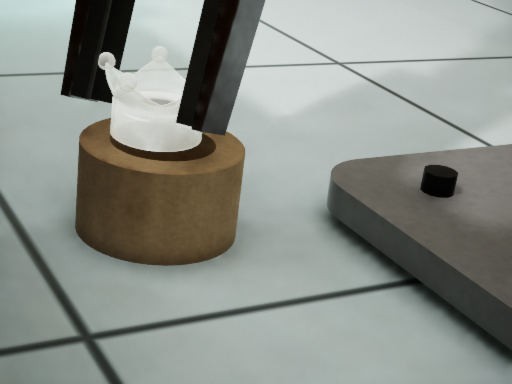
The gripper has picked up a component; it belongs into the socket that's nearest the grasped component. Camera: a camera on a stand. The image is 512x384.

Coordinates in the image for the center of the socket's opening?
(163, 141)

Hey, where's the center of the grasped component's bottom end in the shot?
(156, 135)

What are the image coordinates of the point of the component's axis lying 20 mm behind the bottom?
(159, 90)

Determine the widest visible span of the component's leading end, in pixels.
92

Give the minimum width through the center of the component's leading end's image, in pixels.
32

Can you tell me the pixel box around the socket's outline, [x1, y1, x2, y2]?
[109, 123, 215, 161]

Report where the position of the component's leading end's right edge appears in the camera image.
(201, 139)

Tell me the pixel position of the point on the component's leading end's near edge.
(154, 151)

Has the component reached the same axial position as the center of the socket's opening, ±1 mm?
No

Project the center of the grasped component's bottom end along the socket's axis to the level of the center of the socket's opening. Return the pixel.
(155, 141)

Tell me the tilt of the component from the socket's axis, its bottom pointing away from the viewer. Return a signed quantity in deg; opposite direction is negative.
0
